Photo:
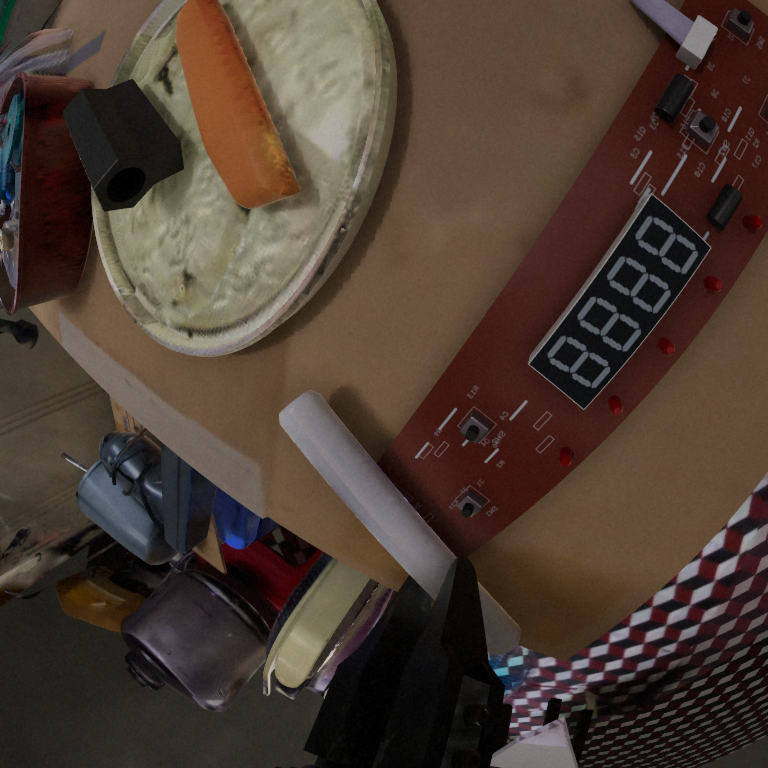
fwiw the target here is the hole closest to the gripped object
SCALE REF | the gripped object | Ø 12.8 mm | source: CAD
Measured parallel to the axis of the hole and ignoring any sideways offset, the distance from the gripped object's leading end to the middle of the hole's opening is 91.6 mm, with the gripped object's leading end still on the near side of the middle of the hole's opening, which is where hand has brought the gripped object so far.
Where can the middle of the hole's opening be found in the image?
[126, 185]
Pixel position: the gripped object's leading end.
[294, 402]
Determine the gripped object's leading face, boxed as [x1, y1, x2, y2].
[276, 387, 313, 417]
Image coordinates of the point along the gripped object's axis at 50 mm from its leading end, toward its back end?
[413, 544]
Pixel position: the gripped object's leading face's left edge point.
[275, 417]
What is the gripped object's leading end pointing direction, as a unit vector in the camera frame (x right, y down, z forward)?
[-0.62, -0.78, -0.01]
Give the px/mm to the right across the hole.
3.0
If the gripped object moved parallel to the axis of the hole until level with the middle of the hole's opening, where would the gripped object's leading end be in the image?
[145, 182]
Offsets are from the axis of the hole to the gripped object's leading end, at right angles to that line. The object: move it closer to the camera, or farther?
Closer
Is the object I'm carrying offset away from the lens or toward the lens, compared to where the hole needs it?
It's offset away from the lens.
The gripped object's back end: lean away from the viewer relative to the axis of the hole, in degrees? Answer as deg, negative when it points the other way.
1
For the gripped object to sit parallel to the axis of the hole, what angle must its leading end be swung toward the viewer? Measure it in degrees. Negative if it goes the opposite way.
-1
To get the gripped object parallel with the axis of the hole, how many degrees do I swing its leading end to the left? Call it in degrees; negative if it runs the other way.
-1
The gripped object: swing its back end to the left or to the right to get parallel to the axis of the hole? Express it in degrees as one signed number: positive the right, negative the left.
-1
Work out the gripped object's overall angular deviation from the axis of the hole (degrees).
1°
